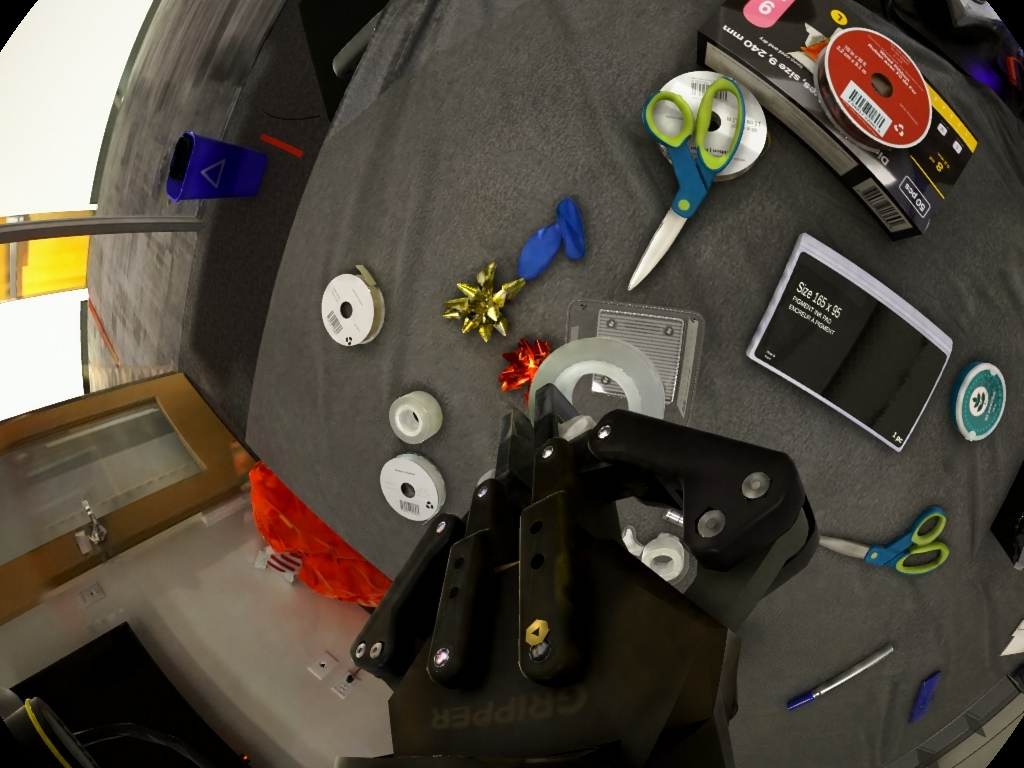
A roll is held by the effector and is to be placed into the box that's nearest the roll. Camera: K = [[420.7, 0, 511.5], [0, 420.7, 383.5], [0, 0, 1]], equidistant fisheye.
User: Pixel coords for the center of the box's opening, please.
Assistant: [629, 373]
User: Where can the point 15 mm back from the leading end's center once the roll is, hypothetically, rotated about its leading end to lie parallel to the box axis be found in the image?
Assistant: [596, 410]
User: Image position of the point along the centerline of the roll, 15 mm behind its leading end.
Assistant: [595, 406]
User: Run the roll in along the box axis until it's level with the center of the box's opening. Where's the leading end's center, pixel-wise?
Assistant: [629, 353]
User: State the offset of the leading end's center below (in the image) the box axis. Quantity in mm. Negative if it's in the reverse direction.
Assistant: -15
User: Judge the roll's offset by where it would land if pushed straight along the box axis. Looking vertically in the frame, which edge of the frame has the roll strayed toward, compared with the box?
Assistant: The top edge
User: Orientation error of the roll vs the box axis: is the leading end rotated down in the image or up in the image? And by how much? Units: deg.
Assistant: Down, 6°
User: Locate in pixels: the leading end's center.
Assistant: [602, 400]
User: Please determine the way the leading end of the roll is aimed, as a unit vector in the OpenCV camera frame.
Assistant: [0.37, -0.13, 0.92]
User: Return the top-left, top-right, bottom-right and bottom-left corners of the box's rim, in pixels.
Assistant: [570, 300], [703, 315], [682, 445], [559, 425]
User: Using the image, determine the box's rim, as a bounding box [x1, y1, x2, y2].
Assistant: [559, 300, 703, 445]
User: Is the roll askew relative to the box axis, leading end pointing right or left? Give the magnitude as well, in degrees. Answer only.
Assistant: Right, 1°
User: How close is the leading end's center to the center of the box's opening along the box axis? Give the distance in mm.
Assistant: Unclear from nearly end-on: roughly 120 to 152 mm. A look from the side would help.
